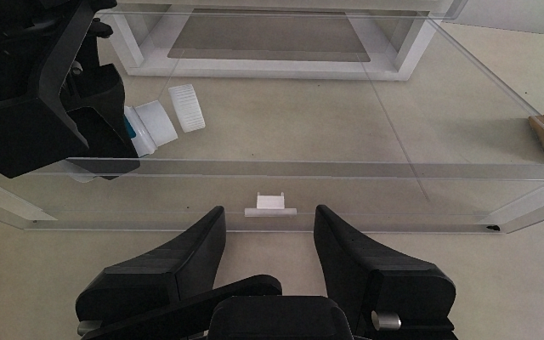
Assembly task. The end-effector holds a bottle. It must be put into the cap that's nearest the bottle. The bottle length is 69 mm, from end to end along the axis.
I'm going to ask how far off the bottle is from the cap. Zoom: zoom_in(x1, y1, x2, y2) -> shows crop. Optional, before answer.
zoom_in(110, 80, 220, 190)
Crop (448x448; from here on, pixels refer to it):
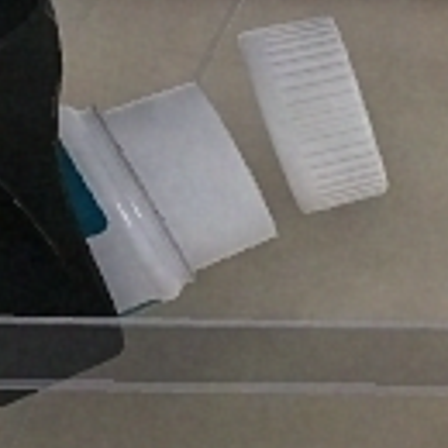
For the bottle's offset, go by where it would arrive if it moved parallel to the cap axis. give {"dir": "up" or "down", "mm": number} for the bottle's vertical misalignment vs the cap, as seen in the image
{"dir": "down", "mm": 4.6}
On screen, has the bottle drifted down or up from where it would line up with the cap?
Down
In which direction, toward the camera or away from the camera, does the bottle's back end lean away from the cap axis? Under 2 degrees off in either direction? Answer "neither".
Toward
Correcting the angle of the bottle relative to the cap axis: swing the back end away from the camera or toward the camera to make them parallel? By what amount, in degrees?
Away, 10.8 degrees
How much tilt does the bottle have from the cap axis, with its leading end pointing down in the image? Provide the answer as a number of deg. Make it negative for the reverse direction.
-7.4
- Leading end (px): [235, 161]
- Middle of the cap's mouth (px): [272, 127]
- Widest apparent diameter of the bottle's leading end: 175 px
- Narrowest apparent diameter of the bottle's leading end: 14 px
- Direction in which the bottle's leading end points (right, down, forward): [0.80, -0.47, 0.37]
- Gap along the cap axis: 8.0 mm
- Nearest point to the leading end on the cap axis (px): [231, 136]
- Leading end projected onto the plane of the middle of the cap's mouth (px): [278, 151]
